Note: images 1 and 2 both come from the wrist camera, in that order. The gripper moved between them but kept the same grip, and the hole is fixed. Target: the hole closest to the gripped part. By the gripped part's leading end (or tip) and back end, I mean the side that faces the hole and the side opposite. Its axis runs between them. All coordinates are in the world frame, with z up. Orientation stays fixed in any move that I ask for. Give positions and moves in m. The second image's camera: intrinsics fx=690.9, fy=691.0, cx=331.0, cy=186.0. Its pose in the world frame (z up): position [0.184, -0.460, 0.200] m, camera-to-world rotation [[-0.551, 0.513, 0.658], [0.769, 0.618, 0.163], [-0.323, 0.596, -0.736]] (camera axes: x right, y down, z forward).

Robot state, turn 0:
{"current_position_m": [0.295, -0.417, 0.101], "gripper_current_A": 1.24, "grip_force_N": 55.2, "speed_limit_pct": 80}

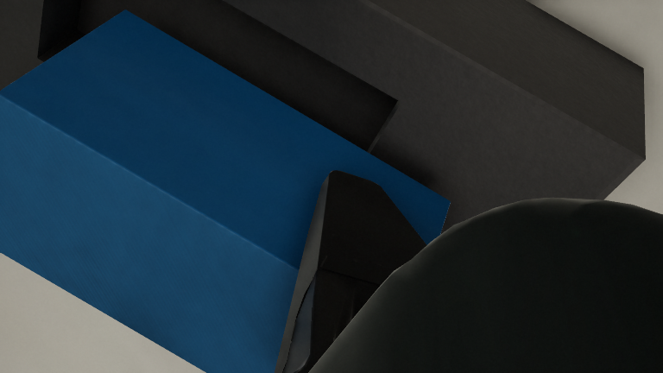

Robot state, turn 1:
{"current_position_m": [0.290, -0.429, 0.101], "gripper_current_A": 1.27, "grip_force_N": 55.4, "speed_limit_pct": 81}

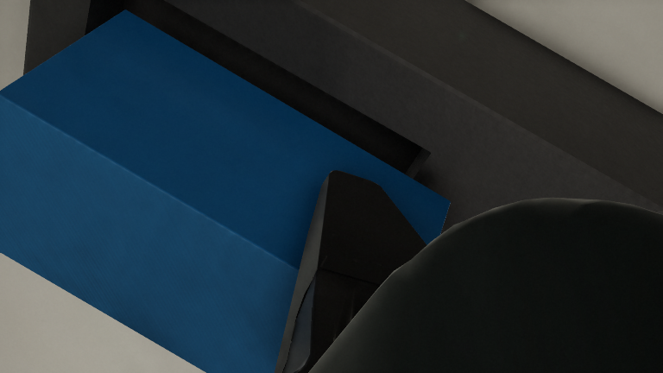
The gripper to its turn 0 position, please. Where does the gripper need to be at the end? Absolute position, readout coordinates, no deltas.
[0.295, -0.417, 0.101]
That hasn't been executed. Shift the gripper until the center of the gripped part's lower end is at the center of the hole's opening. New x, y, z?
[0.289, -0.439, 0.095]
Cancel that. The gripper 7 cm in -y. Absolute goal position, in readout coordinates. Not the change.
[0.290, -0.499, 0.101]
